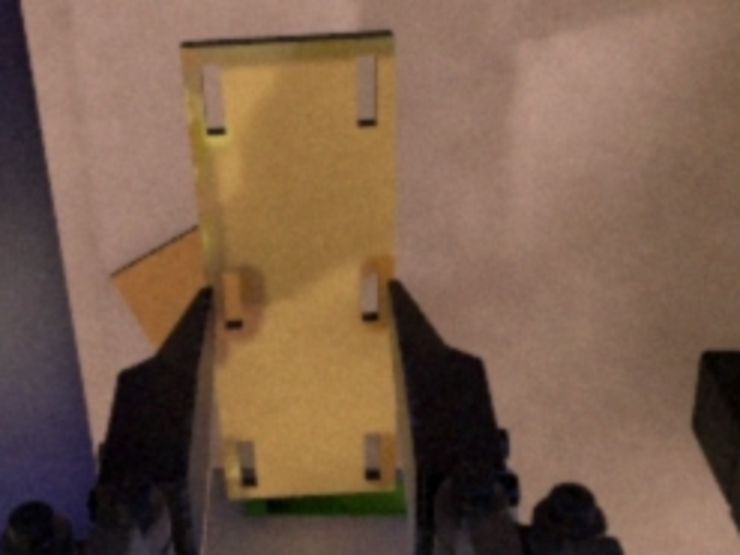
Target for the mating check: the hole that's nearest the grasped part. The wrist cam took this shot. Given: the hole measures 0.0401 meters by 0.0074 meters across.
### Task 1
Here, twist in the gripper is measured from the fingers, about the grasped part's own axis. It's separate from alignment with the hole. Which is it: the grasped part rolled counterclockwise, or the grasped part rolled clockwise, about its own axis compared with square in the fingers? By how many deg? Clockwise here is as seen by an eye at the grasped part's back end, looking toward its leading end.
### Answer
1.6 degrees counterclockwise
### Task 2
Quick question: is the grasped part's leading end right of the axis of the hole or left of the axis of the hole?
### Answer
Left
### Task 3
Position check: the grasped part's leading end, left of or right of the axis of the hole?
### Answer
Left
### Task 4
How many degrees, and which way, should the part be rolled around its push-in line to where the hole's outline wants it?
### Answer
4.0° clockwise.
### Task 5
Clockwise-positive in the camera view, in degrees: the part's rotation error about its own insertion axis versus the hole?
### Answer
-4.0°
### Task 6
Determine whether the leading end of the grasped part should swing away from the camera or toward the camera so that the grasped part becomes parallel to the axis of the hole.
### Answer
Away
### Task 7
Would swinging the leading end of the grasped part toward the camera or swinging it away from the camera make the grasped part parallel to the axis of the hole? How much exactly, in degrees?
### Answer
14.5 degrees away
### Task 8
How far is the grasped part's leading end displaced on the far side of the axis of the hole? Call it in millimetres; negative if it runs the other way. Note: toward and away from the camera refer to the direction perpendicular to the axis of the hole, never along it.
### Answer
0
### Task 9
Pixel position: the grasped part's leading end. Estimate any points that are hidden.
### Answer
(311, 489)
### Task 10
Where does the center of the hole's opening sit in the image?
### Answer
(355, 498)
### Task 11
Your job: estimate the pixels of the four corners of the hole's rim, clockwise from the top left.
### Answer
(263, 483), (447, 484), (449, 514), (262, 513)
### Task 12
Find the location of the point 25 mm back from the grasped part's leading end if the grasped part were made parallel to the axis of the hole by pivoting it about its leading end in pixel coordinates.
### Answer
(308, 423)
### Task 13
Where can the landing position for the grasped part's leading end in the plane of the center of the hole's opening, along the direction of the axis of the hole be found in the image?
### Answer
(311, 498)
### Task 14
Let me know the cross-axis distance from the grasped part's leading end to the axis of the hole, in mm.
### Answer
9
